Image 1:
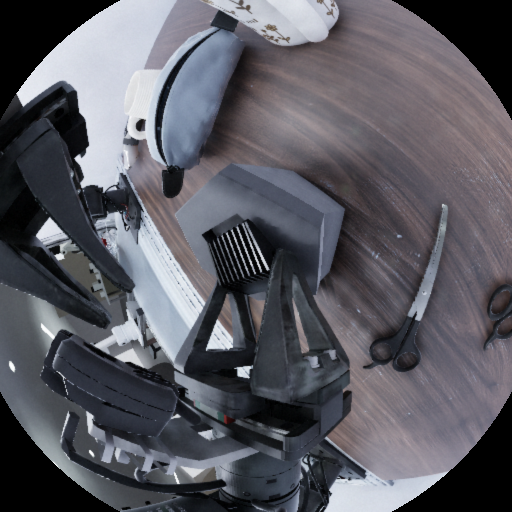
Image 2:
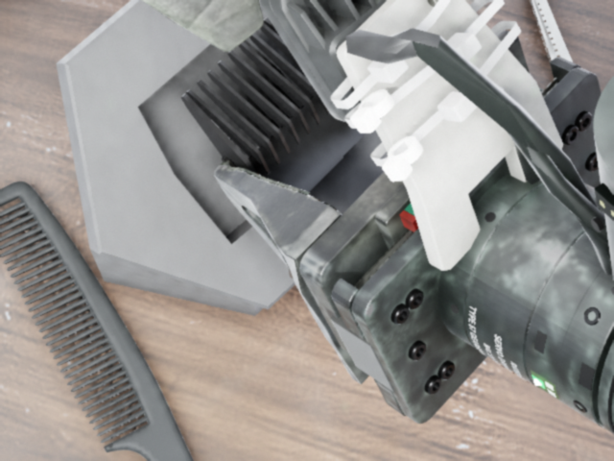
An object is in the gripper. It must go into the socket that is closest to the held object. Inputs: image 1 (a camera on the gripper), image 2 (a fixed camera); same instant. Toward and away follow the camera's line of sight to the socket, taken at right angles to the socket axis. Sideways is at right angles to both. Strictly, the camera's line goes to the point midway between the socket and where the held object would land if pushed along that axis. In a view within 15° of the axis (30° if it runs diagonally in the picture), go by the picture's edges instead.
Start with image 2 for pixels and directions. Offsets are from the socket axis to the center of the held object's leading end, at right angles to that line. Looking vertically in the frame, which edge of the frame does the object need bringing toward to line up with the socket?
The bottom edge

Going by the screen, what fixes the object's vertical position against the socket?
Bring it lower

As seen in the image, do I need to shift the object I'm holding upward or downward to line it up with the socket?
downward

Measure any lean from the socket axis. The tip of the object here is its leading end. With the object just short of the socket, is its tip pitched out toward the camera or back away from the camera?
Out toward the camera

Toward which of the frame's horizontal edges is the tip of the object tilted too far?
Toward the bottom edge

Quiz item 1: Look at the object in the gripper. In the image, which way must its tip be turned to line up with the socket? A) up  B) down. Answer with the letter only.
A

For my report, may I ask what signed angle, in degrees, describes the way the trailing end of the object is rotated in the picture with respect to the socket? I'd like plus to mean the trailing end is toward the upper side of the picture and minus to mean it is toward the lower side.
+5.6°

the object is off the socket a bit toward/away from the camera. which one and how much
away, 8.9 mm

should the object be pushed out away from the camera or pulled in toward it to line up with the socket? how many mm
pulled in toward the camera, 8.9 mm
